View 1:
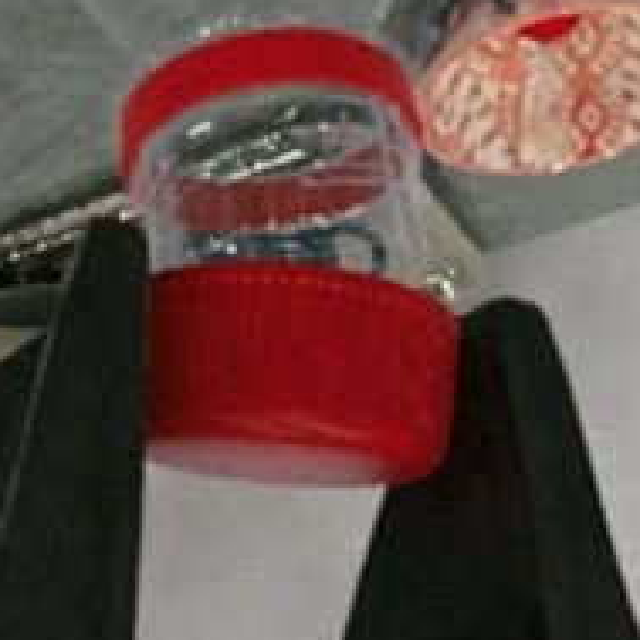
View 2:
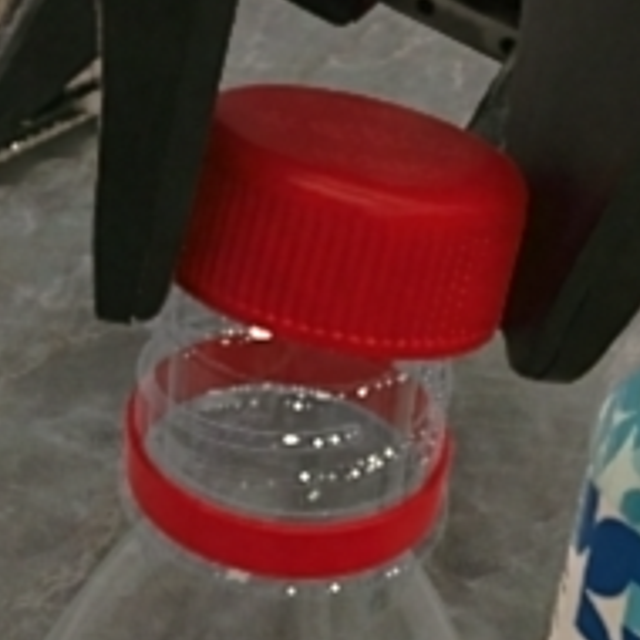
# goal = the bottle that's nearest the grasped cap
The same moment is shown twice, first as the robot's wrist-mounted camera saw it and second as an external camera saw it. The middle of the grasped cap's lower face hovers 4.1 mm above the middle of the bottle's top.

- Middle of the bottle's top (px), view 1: [292, 281]
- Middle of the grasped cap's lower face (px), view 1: [288, 317]
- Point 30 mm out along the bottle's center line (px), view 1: [341, 623]
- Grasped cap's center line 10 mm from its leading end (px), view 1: [279, 433]
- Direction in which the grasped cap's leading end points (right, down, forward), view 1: [0.09, -0.96, 0.26]
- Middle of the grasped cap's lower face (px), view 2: [323, 279]
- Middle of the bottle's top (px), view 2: [298, 310]
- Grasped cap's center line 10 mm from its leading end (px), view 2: [352, 166]
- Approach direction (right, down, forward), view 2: [-0.02, 0.87, 0.50]
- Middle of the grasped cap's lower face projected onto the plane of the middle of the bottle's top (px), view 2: [319, 320]
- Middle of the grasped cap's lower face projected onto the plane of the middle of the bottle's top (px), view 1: [282, 273]
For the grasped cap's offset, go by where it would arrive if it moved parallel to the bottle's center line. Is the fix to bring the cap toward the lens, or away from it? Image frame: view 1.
Away from the lens, 2.1 mm.
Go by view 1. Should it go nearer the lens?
No
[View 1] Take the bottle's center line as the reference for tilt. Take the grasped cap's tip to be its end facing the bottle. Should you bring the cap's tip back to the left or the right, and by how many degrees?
The left, 12°
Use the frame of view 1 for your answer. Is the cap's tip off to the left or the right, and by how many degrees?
The right, 12°
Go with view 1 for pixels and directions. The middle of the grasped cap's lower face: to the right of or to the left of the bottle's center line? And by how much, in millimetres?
Left, 0.8 mm
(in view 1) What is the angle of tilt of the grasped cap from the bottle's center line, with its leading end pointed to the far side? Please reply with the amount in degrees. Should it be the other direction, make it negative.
-4
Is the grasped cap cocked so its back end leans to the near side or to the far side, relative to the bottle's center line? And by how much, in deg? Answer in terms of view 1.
Far side, 4 degrees
